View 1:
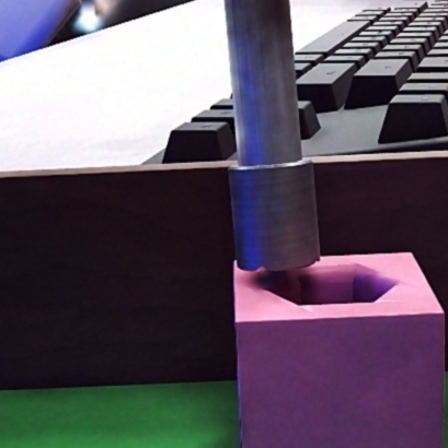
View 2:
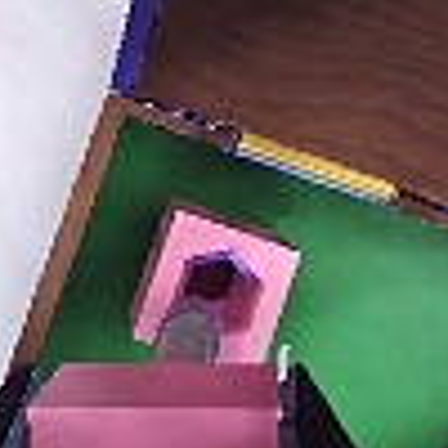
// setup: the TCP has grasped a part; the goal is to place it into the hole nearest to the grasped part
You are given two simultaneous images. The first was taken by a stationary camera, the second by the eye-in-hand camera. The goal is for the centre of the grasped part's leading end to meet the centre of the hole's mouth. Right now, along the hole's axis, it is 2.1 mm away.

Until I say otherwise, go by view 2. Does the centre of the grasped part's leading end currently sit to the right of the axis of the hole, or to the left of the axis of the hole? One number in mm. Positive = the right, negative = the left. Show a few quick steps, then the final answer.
Leading end at [192, 325], hole at [217, 295]
Gap along the axis ≈ 2.1 mm
Pushed straight in, it lands at [191, 322]
Its miss has a component of 26.4 px to the left
Scale that way ≈ 5.14 px/mm
Offset = 26.4 / 5.14 = 5.1 mm
Answer: -5.1
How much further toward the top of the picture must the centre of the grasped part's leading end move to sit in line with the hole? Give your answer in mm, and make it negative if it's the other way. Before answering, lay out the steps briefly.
Leading end at [192, 325], hole at [217, 295]
Gap along the axis ≈ 2.1 mm
Pushed straight in, it lands at [191, 322]
Its miss has a component of 27.2 px toward the bottom of the picture
Scale that way ≈ 5.19 px/mm
Offset = 27.2 / 5.19 = 5.2 mm
Answer: +5.2
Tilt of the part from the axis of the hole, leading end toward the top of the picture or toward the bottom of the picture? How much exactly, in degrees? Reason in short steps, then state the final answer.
Leading end at [192, 325]
50 mm back along its center line: [164, 420]
If it were straight, that would be at [223, 423]
The difference has a component of 3.8 px toward the top of the picture
At about 7.73 px/mm, that's 3.8 / 7.73 = 0.5 mm
Its back end leans asin(0.5 / 50) = 1° that way, so its leading end points toward the bottom of the picture
Answer: 1° down
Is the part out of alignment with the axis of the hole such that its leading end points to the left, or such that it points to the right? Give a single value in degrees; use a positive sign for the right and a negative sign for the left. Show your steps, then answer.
Leading end at [192, 325]
50 mm back along its center line: [164, 420]
If it were straight, that would be at [223, 423]
The difference has a component of 58.7 px to the left
At about 7.65 px/mm, that's 58.7 / 7.65 = 7.7 mm
Its back end leans asin(7.7 / 50) = 9° that way, so its leading end points to the right
Answer: +9
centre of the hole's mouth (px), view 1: [330, 283]
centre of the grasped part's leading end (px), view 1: [278, 264]
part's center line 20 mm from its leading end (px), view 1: [266, 118]
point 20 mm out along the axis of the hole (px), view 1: [326, 137]
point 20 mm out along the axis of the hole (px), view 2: [230, 320]
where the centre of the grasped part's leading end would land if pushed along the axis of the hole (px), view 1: [279, 279]
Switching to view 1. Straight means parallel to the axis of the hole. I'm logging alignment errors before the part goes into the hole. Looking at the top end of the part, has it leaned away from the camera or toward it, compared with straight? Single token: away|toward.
away
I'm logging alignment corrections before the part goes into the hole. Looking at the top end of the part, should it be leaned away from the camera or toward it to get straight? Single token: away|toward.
toward
